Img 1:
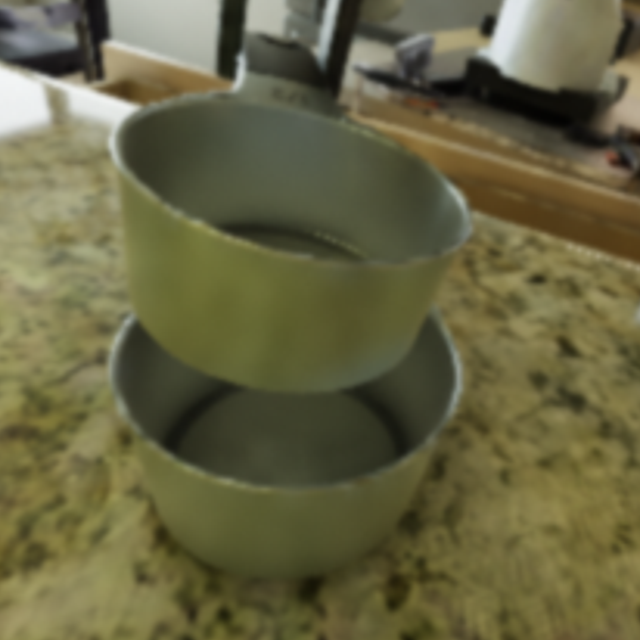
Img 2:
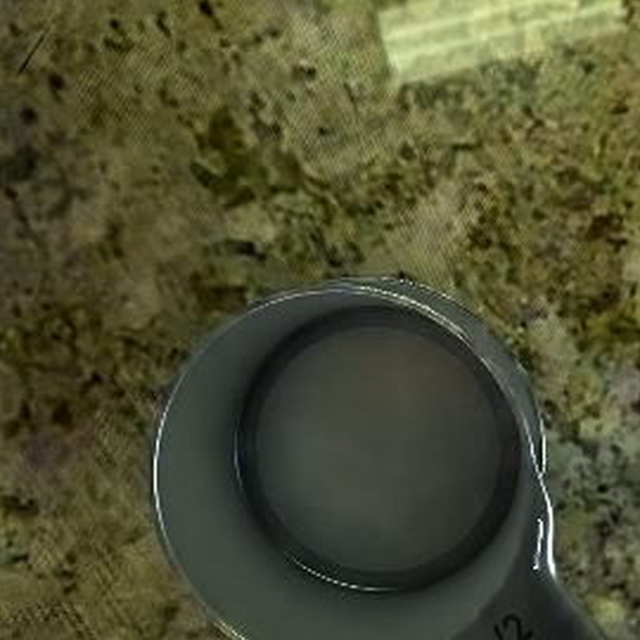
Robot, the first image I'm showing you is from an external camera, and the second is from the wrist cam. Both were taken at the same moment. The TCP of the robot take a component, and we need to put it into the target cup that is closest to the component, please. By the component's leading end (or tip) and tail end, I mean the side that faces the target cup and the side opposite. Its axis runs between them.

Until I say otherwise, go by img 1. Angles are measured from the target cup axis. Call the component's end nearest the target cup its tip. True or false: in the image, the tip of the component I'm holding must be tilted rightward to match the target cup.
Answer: True
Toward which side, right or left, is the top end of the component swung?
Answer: right
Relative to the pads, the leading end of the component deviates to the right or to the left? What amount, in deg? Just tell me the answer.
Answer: 1 degree left
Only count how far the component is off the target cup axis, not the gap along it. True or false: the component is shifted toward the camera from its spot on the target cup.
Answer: False
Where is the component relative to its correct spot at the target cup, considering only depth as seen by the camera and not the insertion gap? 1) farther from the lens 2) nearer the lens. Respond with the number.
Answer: 1
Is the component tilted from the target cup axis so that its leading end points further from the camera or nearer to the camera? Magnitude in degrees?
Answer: 0 degrees
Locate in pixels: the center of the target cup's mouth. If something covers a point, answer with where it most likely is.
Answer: (300, 347)
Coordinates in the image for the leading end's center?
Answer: (283, 297)
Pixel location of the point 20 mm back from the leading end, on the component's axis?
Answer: (298, 226)
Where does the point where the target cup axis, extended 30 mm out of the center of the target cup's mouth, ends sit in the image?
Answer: (308, 248)
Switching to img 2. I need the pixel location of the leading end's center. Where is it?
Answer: (376, 449)
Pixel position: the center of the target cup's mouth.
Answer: (367, 453)
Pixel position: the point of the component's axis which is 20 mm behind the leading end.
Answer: (355, 467)
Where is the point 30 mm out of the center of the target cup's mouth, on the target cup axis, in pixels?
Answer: (346, 468)
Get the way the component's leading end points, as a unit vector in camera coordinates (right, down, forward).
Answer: [0.09, -0.06, 0.99]
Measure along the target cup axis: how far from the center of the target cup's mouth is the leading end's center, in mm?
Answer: 15.1 mm
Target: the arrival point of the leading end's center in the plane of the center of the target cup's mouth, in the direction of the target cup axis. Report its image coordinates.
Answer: (384, 443)
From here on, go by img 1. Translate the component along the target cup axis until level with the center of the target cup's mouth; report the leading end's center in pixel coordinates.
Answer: (281, 344)
